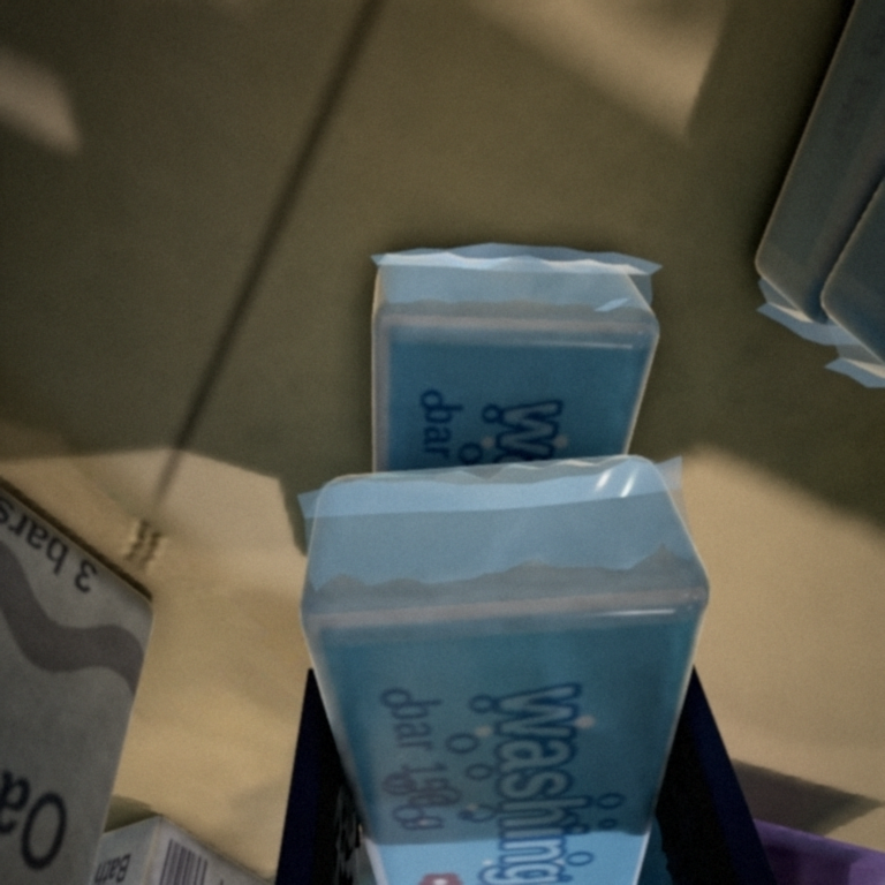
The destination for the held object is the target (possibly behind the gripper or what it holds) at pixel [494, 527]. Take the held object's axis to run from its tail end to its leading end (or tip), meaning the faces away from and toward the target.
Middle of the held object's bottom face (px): (492, 653)
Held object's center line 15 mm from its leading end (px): (500, 726)
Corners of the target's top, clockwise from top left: (379, 319), (661, 328), (569, 663), (380, 664)
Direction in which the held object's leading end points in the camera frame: [-0.04, -0.59, 0.81]
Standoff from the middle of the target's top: 22.9 mm
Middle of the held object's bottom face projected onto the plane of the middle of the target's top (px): (481, 565)

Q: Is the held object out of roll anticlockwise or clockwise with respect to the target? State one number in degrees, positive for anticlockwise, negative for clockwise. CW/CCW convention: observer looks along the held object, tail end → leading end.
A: 7

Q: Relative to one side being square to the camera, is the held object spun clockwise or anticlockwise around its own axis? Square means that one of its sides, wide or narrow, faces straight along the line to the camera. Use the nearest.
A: Clockwise

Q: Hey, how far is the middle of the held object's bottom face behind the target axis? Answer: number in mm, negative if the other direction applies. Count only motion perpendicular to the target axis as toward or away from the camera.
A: 10.9

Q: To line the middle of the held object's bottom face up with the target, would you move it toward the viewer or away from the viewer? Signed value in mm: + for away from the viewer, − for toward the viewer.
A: -10.9

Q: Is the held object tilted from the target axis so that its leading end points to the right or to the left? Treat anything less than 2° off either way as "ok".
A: ok
